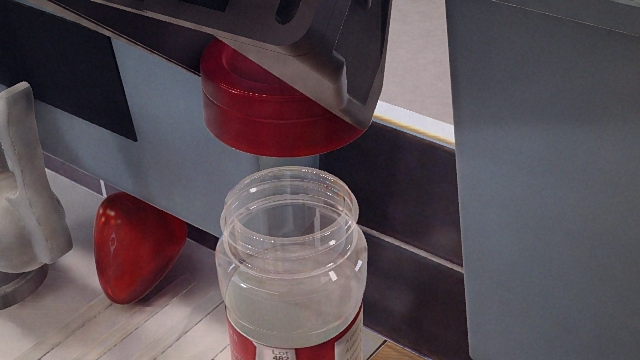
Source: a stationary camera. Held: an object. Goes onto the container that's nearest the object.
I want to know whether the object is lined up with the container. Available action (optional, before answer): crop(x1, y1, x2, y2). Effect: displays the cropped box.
crop(160, 40, 410, 290)
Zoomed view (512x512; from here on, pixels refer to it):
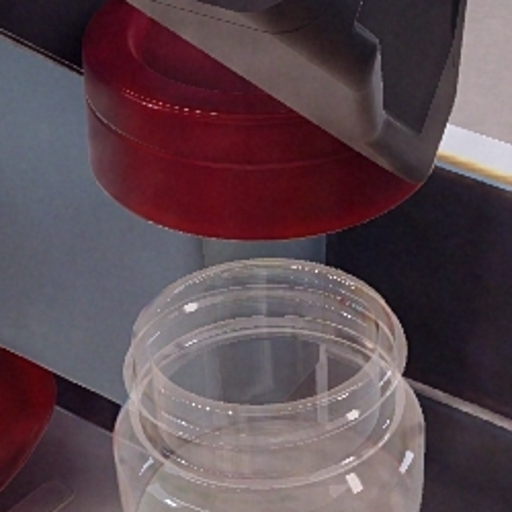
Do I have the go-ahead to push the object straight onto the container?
Yes. It's lined up and straight, so guide it straight on.
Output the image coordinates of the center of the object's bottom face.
(263, 147)
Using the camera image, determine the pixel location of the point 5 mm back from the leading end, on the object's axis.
(262, 113)
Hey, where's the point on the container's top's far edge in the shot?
(259, 256)
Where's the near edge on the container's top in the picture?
(267, 414)
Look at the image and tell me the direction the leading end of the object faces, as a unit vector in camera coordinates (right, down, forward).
[0.01, 0.82, 0.57]
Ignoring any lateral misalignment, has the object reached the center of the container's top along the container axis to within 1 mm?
No
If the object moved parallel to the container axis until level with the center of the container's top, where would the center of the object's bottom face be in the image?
(272, 335)
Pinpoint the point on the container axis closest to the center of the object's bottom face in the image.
(253, 142)
